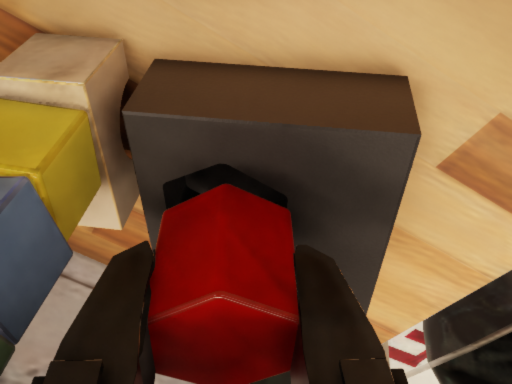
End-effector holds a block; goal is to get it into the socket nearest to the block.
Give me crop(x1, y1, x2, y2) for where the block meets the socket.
crop(60, 10, 360, 310)
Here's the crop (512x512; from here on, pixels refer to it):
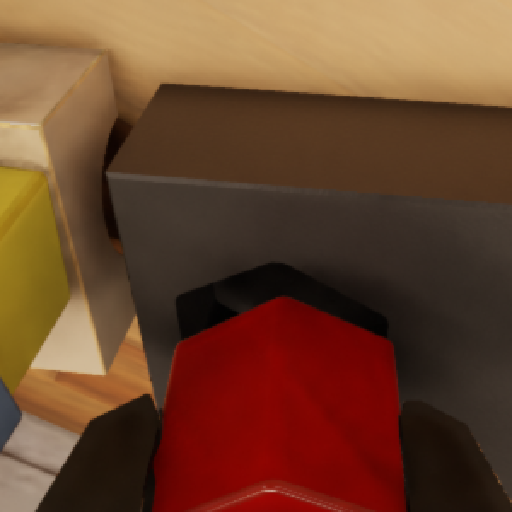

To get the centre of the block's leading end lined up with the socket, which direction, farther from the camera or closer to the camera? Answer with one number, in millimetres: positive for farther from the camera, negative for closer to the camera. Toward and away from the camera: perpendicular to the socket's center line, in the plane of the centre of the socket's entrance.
+1.2

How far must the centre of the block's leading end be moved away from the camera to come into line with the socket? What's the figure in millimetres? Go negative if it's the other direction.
+1.2

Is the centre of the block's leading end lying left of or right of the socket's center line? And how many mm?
Right, 2.2 mm

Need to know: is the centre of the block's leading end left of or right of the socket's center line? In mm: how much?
Right, 2.2 mm

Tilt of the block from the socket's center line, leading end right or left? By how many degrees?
Left, 9.1 deg

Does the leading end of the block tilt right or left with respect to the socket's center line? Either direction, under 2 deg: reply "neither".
Left

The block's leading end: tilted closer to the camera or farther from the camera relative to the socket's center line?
Farther

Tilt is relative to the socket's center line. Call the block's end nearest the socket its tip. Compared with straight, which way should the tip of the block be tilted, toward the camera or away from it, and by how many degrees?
Toward the camera, 4.6°
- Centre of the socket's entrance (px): (282,351)
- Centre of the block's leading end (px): (286,384)
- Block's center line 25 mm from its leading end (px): (286,497)
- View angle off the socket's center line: 46.4 deg
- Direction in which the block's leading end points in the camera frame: [-0.05, -0.64, 0.77]
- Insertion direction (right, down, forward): [0.13, -0.67, 0.73]
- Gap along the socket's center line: 9.0 mm
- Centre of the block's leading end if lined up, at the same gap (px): (273,385)
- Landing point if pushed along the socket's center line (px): (294,349)
